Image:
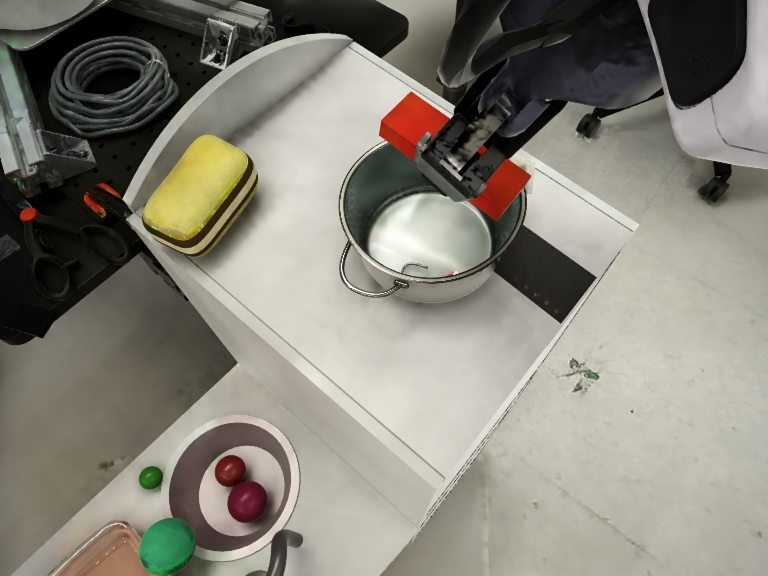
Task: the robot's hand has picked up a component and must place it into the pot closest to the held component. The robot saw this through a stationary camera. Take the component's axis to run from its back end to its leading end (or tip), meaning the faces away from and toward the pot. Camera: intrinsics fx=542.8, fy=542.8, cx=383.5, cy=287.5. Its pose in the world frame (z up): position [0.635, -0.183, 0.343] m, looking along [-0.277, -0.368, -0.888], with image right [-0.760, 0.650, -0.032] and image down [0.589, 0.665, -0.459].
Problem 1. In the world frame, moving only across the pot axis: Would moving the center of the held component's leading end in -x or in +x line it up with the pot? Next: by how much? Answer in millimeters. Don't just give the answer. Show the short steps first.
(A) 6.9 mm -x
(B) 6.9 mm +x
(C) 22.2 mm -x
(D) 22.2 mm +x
Move right ≈ -8.7 mm, along [-0.67, 0.74, 0.00]
Move away from the camera ≈ -1.5 mm, along [-0.74, -0.67, 0.00]
x: -8.7 × -0.67 + -1.5 × -0.74 = 6.9 mm
Answer: B
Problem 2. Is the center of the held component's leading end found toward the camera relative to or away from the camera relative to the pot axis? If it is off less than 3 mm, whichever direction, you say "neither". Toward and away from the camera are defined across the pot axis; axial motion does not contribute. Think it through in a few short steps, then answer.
Leading end at (450, 162), pot at (432, 200)
Gap along the axis ≈ 36.4 mm
Pushed straight in, it lands at (446, 199)
Its miss has a component of 1.9 px away from the camera
Scale that way ≈ 1.25 px/mm
Offset = 1.9 / 1.25 = 1.5 mm
Answer: neither
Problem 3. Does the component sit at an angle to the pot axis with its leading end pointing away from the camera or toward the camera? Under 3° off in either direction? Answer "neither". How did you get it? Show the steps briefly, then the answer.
If it were straight, the component would be seen about 41° from end-on
It's seen about 36° from end-on
Its back end leans 41 - 36 = 5° toward the camera, so its leading end points away from the camera
Answer: Away
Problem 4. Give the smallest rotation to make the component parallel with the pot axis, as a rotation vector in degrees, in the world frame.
[11, 2, 0]
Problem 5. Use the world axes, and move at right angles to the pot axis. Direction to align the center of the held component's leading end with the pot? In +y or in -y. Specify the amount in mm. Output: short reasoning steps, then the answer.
Move right ≈ -8.7 mm, along [-0.67, 0.74, 0.00]
Move away from the camera ≈ -1.5 mm, along [-0.74, -0.67, 0.00]
y: -8.7 × 0.74 + -1.5 × -0.67 = -5.4 mm
Answer: -y, 5.4 mm
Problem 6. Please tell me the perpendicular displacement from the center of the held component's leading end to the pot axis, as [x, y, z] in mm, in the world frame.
[7.0, -5.4, 0.0]
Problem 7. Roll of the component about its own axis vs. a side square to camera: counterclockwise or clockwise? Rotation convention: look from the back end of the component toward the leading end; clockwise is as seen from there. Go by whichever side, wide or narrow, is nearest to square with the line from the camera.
Clockwise
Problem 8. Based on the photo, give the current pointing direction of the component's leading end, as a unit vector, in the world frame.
[0.04, -0.19, -0.98]
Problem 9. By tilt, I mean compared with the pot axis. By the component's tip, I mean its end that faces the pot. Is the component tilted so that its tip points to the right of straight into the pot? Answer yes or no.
no
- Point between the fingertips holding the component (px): (450, 164)
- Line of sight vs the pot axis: 37°
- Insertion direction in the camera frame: [0.03, 0.46, 0.89]
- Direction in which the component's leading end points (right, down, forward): [-0.12, 0.35, 0.93]
